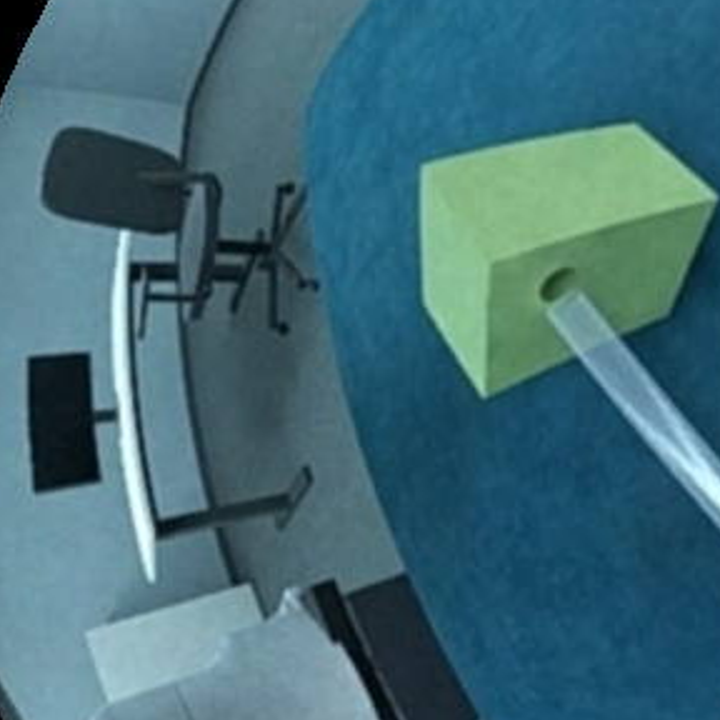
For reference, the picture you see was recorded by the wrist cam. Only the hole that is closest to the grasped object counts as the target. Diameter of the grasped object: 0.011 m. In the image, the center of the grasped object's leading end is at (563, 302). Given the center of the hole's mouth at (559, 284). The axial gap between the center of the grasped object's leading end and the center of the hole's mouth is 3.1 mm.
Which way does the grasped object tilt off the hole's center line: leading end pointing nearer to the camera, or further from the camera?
Nearer
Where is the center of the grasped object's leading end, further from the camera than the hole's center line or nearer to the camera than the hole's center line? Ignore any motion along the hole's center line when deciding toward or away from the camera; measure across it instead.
Further
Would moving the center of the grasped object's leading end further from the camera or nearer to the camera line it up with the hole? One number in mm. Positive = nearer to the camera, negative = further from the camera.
3.3
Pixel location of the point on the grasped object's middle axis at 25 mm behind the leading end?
(620, 374)
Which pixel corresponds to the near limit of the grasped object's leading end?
(559, 297)
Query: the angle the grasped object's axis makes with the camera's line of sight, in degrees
71°
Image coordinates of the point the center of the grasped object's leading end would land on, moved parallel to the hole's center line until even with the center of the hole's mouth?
(557, 294)
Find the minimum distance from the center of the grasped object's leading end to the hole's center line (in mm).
3.9 mm
